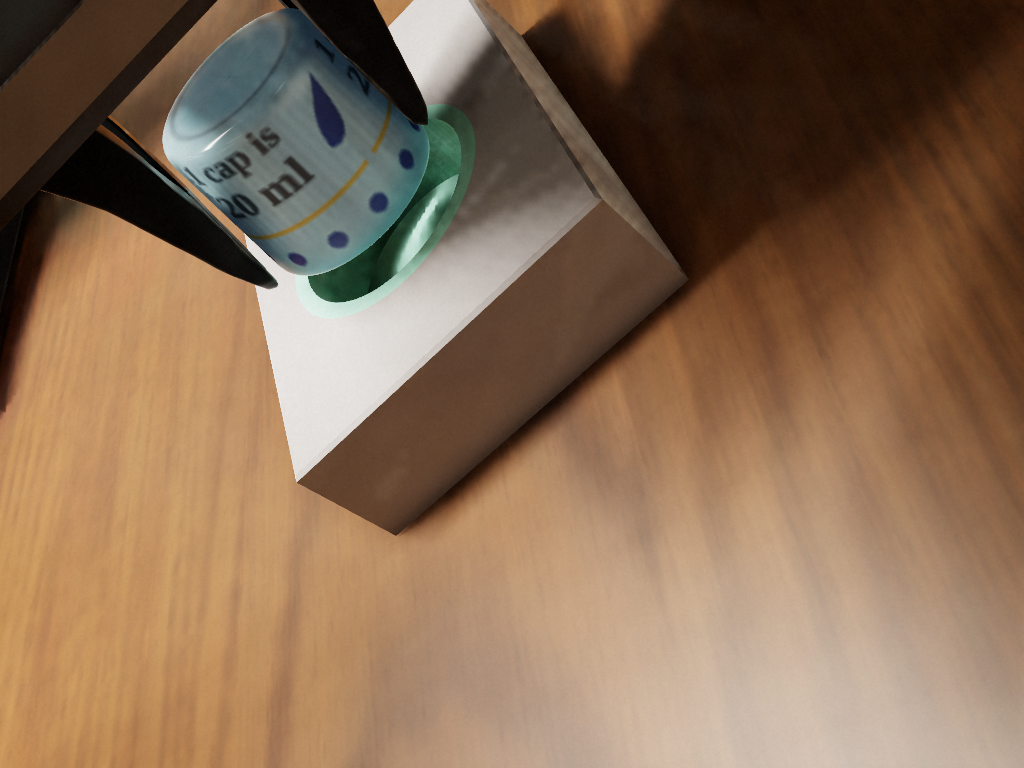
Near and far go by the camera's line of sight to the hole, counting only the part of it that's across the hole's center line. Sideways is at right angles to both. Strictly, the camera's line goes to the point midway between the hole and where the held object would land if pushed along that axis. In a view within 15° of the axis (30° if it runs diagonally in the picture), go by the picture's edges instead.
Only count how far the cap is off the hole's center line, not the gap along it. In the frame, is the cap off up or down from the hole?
down
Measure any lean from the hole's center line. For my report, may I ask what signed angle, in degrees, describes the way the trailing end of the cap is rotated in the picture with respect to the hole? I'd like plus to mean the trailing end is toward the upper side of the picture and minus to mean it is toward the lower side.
+6.1°
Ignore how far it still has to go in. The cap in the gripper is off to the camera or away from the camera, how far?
Away from the camera, 2.0 mm.
